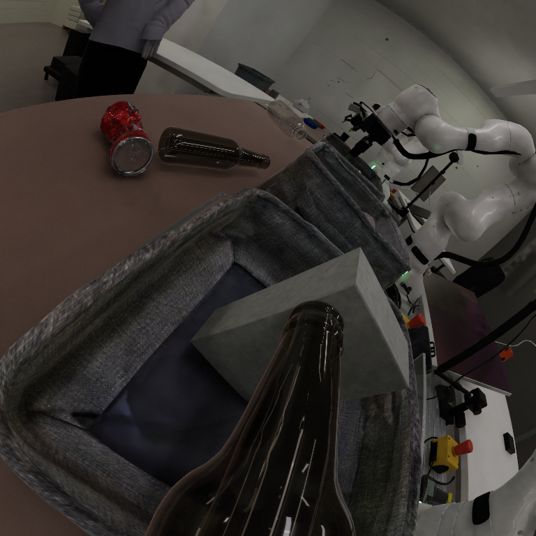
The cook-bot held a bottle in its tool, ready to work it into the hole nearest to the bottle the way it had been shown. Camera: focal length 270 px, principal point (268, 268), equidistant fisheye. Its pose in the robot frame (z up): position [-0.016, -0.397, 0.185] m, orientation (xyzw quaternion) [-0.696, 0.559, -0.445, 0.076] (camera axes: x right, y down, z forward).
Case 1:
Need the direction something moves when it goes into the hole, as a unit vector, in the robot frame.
[0.90, -0.43, 0.00]

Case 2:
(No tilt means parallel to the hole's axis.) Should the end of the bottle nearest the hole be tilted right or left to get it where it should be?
right

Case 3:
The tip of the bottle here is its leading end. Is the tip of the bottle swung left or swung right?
It's swung left.

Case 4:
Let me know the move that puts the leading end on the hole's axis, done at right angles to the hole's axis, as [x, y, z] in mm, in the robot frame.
[-4.2, -8.8, -15.8]

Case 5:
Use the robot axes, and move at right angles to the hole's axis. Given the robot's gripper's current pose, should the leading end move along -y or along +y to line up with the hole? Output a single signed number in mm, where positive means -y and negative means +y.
8.8

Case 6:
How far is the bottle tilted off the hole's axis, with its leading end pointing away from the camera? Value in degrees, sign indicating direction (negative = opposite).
1

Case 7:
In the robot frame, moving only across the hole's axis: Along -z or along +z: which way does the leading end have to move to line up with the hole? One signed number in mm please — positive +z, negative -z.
-15.8

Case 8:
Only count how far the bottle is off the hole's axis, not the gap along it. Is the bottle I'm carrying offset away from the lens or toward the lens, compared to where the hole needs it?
It's offset toward the lens.

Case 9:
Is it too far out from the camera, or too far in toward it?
Too far in toward the camera, 18.5 mm.

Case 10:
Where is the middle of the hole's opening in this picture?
(311, 345)

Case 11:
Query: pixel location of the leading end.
(316, 320)

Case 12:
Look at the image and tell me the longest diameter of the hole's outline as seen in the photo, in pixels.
65

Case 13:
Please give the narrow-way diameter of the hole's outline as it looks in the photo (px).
44

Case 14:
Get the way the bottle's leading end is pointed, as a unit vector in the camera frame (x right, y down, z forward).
[0.28, -0.49, 0.82]

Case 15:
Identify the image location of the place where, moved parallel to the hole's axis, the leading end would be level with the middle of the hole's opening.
(317, 318)
